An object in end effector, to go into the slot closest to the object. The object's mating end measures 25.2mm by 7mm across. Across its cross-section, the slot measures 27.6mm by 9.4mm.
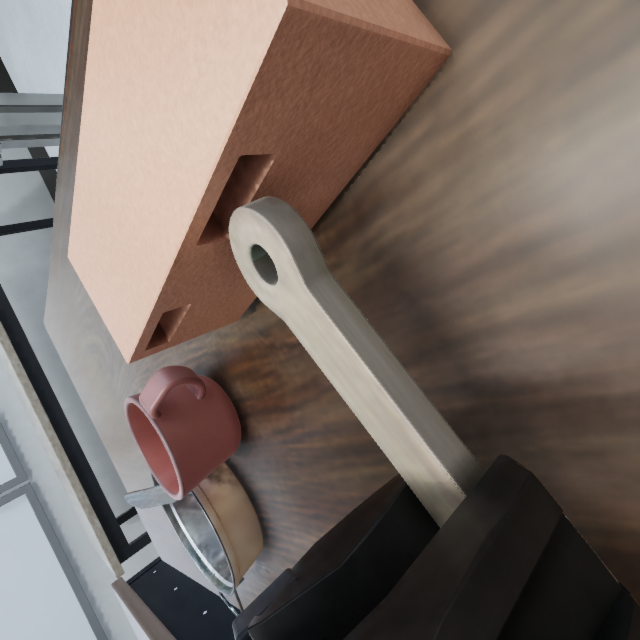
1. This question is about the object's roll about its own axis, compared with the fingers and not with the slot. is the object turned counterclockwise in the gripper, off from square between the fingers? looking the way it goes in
no
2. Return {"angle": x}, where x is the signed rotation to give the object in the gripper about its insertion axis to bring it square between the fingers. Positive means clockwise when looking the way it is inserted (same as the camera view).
{"angle": -3}
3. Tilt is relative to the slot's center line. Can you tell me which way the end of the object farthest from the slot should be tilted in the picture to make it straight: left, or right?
Left
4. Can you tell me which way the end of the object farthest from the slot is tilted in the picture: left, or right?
Right
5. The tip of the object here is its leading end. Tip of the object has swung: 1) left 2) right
1
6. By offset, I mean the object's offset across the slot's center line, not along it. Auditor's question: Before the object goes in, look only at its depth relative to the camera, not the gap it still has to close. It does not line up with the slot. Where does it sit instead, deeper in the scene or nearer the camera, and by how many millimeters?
Deeper in the scene, 2.5 mm
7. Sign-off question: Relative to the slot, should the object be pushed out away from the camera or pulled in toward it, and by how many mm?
In toward the camera, 2.5 mm
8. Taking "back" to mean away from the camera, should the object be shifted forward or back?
forward
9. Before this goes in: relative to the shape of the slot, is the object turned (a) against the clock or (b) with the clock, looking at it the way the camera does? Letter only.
a
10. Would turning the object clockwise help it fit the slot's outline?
Yes.
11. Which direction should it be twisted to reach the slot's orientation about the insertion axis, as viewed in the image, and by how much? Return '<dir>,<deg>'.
clockwise,15
